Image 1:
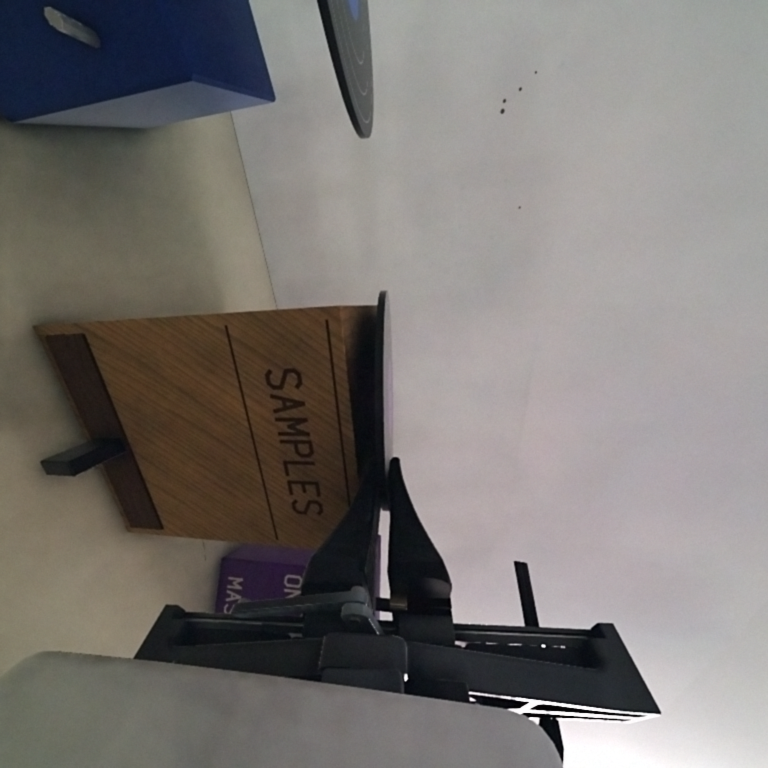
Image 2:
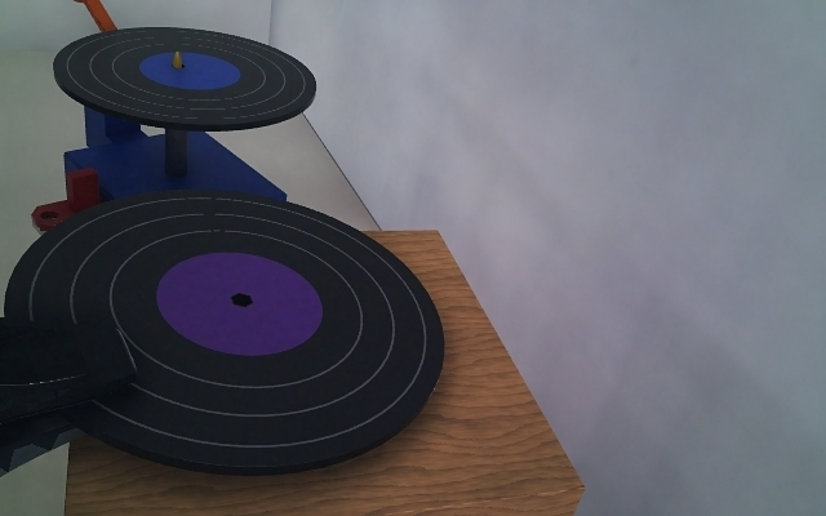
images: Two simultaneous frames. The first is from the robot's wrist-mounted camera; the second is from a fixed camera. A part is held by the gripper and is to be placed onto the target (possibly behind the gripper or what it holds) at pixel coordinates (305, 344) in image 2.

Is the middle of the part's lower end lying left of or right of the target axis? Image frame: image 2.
left
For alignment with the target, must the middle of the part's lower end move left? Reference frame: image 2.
no
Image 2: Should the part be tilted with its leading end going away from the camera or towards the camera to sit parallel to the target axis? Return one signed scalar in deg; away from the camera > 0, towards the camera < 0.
-1
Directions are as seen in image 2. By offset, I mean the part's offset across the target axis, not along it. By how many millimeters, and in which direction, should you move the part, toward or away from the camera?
5.8 mm toward the camera
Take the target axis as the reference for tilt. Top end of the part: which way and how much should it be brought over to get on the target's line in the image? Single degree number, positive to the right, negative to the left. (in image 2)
-5°
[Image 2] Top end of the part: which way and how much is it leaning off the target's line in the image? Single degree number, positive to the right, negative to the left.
5°
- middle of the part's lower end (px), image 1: (384, 398)
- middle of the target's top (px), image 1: (378, 400)
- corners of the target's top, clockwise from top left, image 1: (339, 304), (385, 304), (392, 436), (366, 555)
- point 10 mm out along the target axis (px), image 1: (389, 400)
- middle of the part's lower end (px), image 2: (240, 308)
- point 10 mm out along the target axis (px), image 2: (308, 323)
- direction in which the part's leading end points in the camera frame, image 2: [-0.26, 0.81, 0.53]
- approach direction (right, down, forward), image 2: [-0.17, 0.83, 0.54]
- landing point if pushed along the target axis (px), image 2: (238, 329)
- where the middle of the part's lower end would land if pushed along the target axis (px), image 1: (372, 398)
